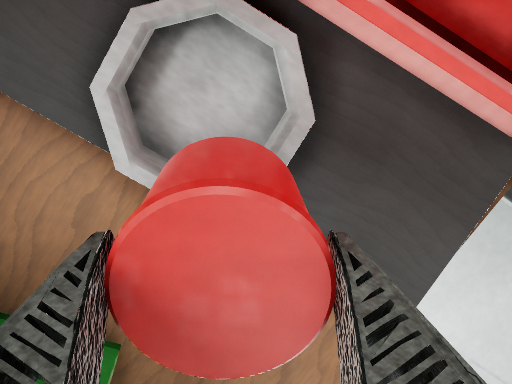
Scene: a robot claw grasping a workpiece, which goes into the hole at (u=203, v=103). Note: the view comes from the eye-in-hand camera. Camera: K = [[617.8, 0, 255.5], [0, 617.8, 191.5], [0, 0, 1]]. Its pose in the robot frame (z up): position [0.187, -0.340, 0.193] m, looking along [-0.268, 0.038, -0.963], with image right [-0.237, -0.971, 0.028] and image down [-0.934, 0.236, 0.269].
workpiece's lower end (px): (226, 204)
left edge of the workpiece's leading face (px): (153, 204)
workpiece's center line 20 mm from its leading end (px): (223, 251)
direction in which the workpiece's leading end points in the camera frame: [-0.02, -0.44, 0.90]
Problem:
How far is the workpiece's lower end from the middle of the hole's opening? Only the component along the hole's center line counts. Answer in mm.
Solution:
Can't tell exactly when looking along the axis: probably 22 to 39 mm. A side view would help.
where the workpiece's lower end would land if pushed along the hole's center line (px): (228, 173)
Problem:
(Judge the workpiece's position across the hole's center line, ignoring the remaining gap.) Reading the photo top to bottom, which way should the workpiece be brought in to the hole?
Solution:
Toward the top
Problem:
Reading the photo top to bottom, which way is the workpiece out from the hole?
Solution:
Toward the bottom
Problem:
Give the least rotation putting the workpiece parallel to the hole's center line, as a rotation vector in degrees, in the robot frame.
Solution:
[3, 10, 0]
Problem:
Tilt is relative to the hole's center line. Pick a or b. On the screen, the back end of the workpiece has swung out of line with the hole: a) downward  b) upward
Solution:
a
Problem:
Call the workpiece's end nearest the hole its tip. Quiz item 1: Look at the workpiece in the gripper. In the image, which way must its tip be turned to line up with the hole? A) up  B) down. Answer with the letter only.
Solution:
B
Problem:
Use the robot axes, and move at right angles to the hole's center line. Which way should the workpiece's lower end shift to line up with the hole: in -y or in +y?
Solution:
+y
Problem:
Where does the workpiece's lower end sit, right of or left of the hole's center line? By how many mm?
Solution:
right, 6.1 mm
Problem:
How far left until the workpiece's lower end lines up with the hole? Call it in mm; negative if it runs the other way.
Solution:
6.1
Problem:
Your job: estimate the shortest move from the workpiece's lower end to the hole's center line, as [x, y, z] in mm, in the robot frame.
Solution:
[19.5, 1.6, 0.0]
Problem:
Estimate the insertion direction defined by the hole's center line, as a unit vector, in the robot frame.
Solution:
[0.00, 0.00, -1.00]
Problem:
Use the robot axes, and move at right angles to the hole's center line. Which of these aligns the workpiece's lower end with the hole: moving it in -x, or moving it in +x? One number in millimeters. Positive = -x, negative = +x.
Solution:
-19.5
